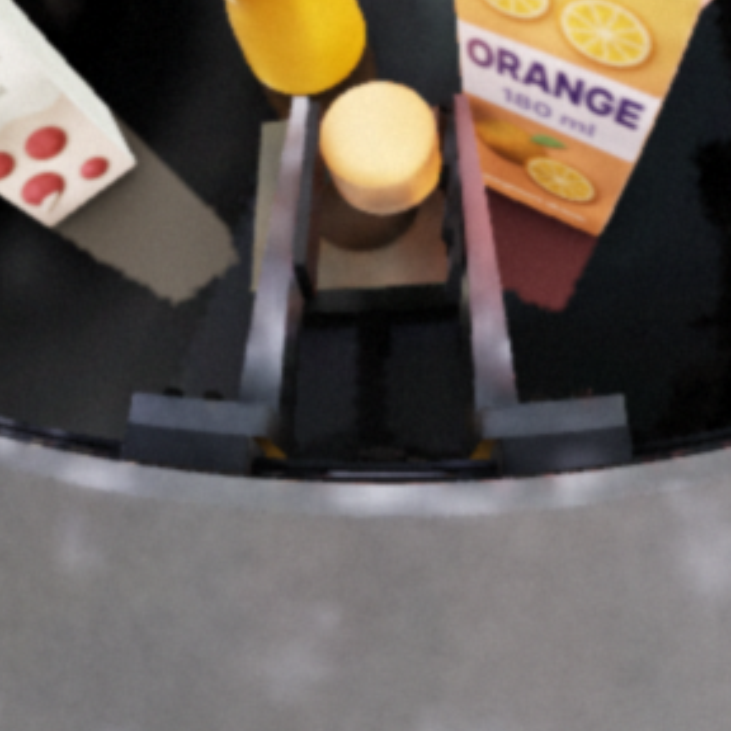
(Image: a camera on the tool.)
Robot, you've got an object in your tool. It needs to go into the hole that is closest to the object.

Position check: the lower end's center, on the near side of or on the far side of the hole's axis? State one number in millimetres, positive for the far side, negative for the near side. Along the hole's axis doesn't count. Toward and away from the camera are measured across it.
1.9

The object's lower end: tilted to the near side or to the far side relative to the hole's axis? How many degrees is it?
far side, 3°

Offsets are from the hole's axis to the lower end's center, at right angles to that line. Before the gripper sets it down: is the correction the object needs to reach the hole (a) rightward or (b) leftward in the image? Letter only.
b

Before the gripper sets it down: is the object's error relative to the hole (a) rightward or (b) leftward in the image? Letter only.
a
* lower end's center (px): (385, 161)
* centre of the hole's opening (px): (363, 196)
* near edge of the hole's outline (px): (382, 247)
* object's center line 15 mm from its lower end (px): (378, 138)
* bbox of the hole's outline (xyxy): [306, 145, 420, 251]
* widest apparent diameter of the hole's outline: 115 px
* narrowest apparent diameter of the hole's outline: 104 px
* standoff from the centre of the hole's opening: 12.5 mm
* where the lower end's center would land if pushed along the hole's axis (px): (391, 179)
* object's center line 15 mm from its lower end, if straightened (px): (377, 135)
